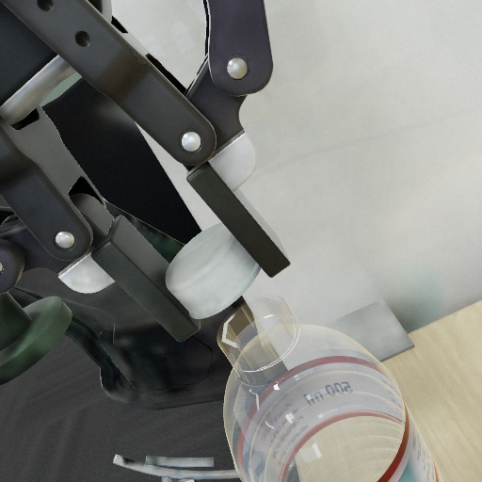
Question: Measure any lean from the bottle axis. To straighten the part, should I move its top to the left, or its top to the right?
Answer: Top to the right
